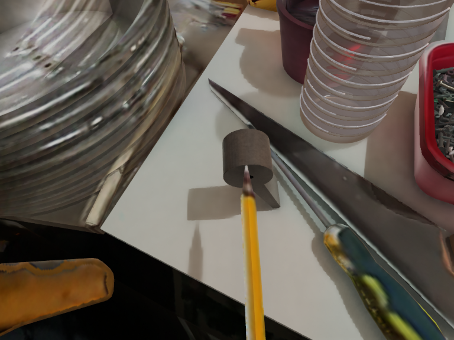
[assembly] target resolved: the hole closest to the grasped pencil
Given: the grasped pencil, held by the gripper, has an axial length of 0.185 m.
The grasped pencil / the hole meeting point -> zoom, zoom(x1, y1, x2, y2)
zoom(180, 130, 280, 230)
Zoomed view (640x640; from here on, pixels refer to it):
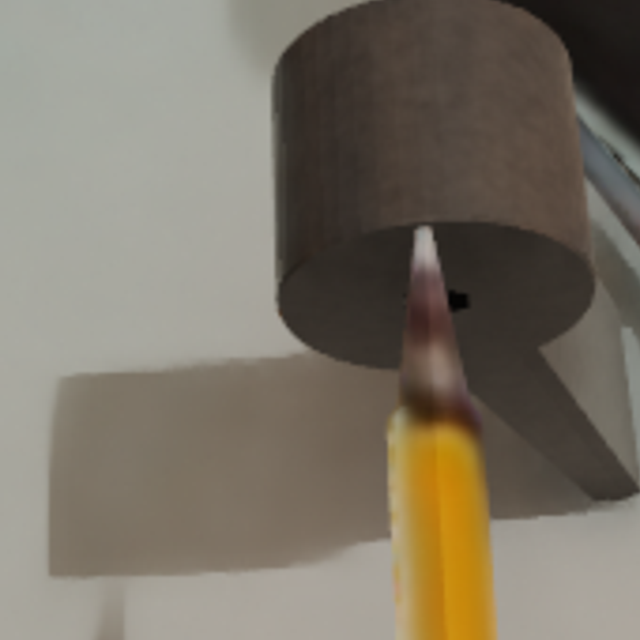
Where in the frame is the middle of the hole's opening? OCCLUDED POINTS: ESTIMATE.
x=436, y=301
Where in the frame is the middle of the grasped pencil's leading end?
x=423, y=230
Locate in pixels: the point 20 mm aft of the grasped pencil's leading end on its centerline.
x=432, y=391
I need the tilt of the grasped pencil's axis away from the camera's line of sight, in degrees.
60
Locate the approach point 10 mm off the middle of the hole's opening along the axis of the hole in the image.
x=441, y=375
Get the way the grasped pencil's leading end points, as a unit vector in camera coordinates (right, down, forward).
[-0.02, -0.87, 0.50]
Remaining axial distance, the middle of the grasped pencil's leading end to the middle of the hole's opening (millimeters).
1.8 mm
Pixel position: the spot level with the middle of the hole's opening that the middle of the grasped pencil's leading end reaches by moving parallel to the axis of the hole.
x=422, y=216
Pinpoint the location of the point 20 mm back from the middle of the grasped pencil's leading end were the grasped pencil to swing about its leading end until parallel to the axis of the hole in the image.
x=434, y=390
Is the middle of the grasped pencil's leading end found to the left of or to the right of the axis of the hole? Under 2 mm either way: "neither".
neither
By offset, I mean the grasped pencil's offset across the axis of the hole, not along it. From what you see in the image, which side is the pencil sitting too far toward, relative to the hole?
The left
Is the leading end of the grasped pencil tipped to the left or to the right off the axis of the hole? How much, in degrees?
1° right
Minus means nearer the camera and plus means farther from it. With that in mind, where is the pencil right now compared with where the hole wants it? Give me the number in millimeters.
-20.6 mm
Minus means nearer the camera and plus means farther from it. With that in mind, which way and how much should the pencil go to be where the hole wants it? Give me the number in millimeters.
+20.6 mm
